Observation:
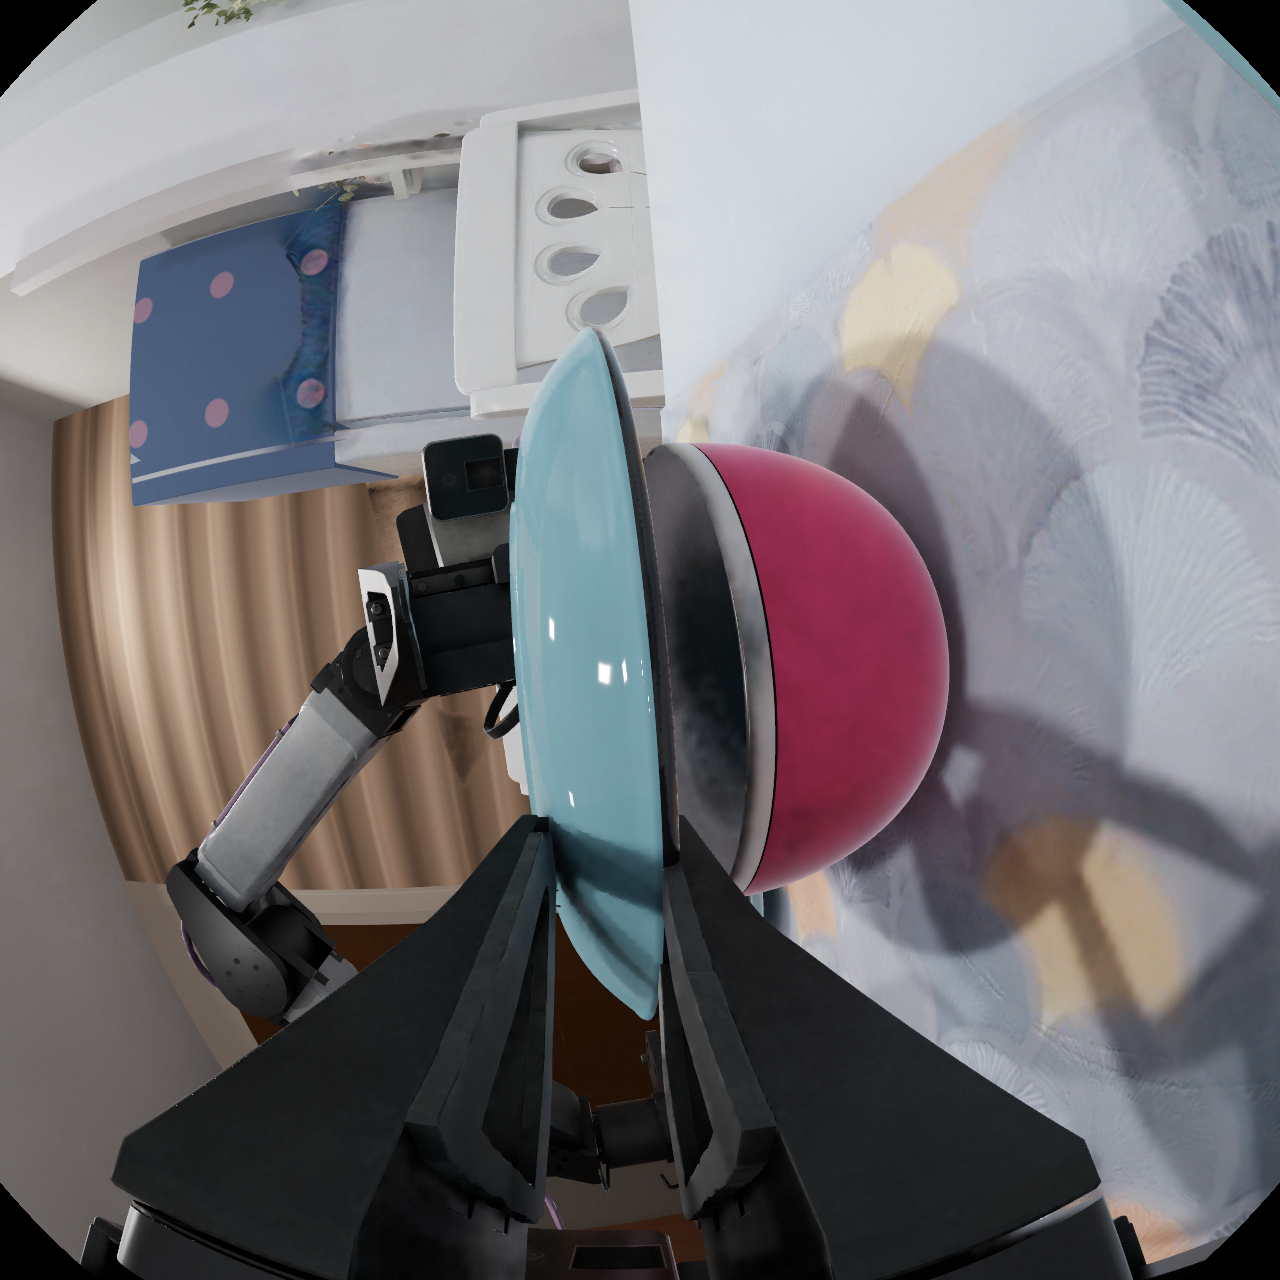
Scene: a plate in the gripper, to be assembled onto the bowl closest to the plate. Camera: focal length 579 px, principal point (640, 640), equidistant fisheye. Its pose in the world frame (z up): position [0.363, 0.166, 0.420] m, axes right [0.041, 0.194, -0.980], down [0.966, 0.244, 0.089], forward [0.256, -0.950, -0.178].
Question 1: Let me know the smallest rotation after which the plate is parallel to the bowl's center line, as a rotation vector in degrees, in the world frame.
[-1, 0, 0]
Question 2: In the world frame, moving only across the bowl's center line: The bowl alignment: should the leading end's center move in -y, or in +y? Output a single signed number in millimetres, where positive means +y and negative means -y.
6
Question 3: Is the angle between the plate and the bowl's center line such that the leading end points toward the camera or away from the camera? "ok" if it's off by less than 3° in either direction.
ok
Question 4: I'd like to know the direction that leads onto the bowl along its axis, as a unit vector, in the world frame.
[0.00, 0.00, -1.00]
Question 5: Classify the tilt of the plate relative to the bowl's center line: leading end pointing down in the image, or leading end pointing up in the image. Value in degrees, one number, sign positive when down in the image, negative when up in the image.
1
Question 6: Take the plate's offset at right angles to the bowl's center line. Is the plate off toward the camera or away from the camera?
away from the camera
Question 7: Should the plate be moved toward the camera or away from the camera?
toward the camera
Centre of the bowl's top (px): (666, 675)
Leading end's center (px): (603, 674)
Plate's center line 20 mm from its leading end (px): (530, 680)
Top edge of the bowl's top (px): (643, 460)
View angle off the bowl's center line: 78°
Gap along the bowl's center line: 16 mm
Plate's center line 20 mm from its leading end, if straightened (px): (530, 681)
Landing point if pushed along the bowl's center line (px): (661, 668)
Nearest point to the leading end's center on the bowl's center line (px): (606, 681)
